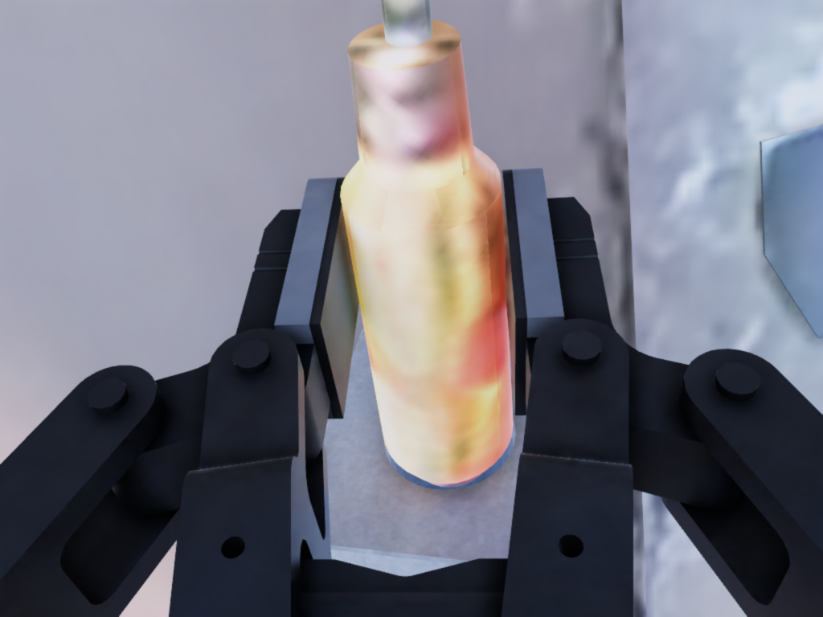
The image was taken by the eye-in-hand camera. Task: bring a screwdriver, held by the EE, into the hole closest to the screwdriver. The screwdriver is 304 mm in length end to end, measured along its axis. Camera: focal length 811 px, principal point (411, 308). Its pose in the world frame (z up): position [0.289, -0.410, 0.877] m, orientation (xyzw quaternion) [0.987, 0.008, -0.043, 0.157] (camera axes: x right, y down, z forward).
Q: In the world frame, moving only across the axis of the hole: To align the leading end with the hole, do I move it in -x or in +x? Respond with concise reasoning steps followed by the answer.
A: Move right ≈ 0.3 mm, along [0.98, 0.14, -0.11]
Move away from the camera ≈ 7.1 mm, along [-0.16, 0.37, -0.92]
x: 0.3 × 0.98 + 7.1 × -0.16 = -0.8 mm
Final answer: -x
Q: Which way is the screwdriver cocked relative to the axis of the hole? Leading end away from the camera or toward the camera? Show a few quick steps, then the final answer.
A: If it were straight, the screwdriver would be seen about 40° from end-on
It's seen about 37° from end-on
Its rear end leans 40 - 37 = 3° toward the camera, so its leading end points away from the camera
Final answer: away
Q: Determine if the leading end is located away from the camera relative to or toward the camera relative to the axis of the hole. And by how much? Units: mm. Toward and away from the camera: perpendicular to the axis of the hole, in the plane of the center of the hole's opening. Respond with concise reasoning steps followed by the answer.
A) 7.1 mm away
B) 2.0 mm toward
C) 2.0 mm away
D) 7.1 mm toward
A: Leading end at (450, 452), hole at (449, 434)
Gap along the axis ≈ 2.2 mm
Pushed straight in, it lands at (451, 458)
Its miss has a component of 24.2 px toward the camera
Scale that way ≈ 3.41 px/mm
Offset = 24.2 / 3.41 = 7.1 mm
Final answer: D
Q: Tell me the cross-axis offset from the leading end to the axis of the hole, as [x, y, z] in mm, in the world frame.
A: [-0.8, 2.6, -6.5]
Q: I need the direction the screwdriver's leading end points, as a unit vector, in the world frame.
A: [0.06, -0.90, -0.43]
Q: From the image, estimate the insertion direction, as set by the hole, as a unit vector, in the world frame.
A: [0.09, -0.92, -0.38]
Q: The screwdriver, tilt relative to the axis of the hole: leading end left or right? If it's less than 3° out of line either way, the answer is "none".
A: none
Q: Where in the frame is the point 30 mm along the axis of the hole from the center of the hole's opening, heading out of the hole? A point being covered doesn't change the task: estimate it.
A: (435, 338)
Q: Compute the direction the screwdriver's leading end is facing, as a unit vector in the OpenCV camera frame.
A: [0.10, 0.73, 0.68]
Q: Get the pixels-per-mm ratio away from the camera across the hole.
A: 3.3
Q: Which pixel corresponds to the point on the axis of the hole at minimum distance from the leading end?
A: (448, 428)
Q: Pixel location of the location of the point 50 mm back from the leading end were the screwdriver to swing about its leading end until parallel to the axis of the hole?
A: (425, 276)
